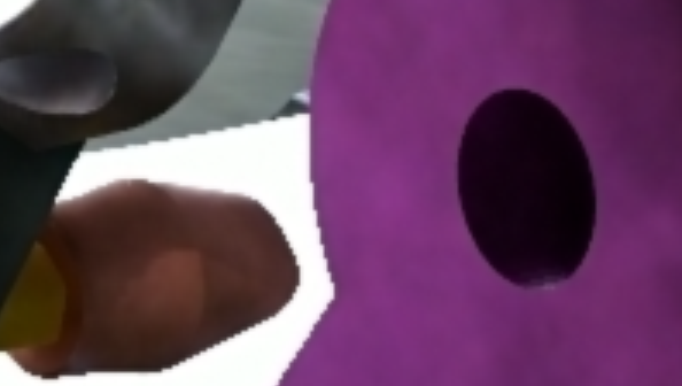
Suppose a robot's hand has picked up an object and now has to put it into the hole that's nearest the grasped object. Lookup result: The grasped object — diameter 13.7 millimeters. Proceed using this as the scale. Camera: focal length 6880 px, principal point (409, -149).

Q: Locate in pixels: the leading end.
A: (279, 250)
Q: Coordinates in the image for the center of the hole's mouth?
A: (525, 189)
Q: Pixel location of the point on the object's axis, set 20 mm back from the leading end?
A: (57, 290)
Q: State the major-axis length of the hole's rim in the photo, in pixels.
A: 203 px
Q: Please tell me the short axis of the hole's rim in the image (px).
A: 134 px
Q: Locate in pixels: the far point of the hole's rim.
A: (460, 202)
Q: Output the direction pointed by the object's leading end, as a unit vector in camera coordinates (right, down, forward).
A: [0.74, -0.10, 0.66]
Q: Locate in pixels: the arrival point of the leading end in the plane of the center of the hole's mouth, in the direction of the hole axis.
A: (540, 196)
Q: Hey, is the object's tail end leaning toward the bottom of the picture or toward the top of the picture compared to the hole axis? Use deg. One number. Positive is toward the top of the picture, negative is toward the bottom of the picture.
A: +1
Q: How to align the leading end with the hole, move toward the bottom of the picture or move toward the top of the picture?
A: Up
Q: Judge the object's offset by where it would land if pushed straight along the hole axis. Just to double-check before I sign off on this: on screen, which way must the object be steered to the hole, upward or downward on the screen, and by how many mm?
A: Upward, 1 mm
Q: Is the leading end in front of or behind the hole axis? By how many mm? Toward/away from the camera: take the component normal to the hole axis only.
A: In front, 1 mm
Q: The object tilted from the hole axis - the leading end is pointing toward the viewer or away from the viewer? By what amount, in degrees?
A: 0 deg
